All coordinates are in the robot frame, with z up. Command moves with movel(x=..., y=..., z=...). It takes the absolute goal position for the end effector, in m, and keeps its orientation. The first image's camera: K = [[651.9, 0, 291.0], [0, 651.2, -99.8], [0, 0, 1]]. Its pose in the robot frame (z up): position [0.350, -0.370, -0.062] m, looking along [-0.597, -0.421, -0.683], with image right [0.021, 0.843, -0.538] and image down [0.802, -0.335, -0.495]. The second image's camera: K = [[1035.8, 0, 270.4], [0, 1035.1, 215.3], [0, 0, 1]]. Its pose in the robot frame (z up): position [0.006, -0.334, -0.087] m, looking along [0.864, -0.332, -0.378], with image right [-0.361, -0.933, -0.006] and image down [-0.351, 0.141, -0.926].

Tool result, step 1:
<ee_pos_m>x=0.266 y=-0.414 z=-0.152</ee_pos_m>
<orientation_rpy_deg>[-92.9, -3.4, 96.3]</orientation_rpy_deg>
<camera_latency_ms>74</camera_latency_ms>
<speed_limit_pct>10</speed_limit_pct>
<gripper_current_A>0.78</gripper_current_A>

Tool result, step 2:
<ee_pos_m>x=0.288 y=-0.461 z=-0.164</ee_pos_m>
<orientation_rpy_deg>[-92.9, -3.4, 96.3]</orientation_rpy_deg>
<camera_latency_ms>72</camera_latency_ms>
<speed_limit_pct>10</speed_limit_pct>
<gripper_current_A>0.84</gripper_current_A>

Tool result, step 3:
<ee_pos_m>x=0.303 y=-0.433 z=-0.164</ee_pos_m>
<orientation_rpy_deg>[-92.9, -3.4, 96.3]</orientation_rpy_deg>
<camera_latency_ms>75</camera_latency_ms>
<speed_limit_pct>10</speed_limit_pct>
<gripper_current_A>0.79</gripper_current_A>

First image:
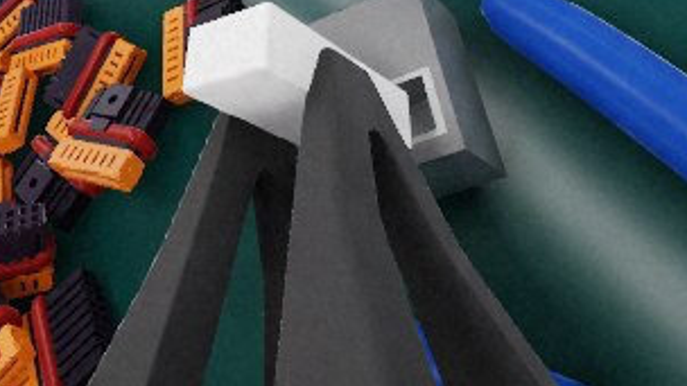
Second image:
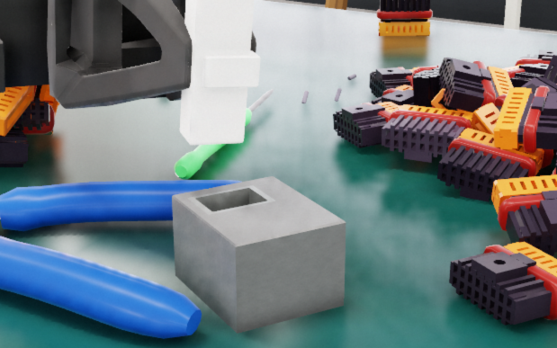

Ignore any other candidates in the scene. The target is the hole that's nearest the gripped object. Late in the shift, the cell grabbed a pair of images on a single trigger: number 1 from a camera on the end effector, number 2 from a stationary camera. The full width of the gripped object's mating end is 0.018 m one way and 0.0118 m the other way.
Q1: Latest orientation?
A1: [-92.9, -3.4, 96.3]
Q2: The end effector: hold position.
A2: movel(x=0.303, y=-0.433, z=-0.164)
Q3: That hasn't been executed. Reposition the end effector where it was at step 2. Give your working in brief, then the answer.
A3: Now at x=0.303 y=-0.433 z=-0.164
Move by x=-0.015 y=-0.028 z=0.000
x: 0.303 - 0.015 = 0.288
y: -0.433 - 0.028 = -0.461
z: -0.164 + 0.000 = -0.164
Answer: movel(x=0.288, y=-0.461, z=-0.164)
